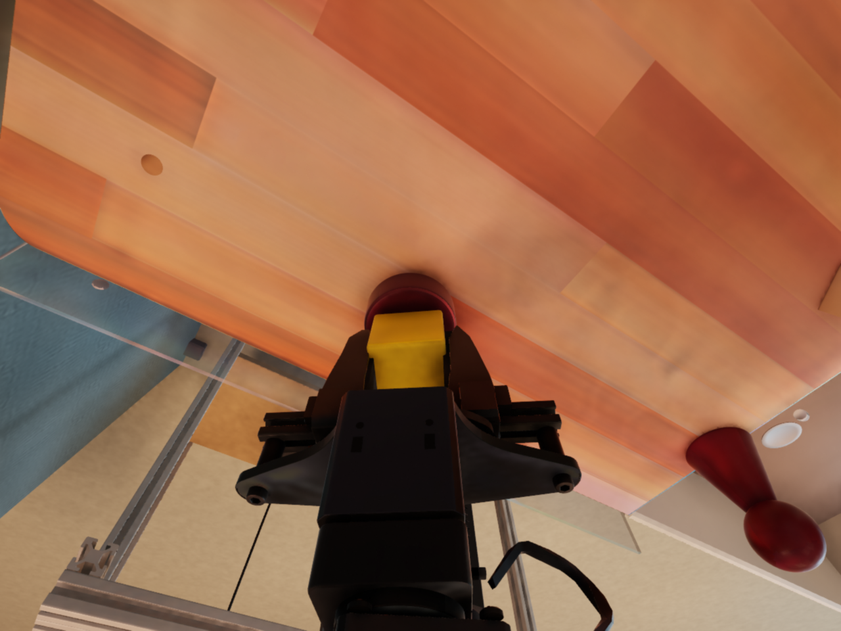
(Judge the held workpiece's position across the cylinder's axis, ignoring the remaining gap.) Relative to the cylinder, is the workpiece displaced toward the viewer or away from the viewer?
Away from the viewer

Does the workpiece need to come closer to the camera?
Yes.

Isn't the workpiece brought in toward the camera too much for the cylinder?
No

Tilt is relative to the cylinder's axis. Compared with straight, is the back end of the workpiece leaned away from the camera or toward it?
Toward the camera

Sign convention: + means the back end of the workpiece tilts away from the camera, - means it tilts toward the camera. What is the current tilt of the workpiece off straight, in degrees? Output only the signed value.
-8
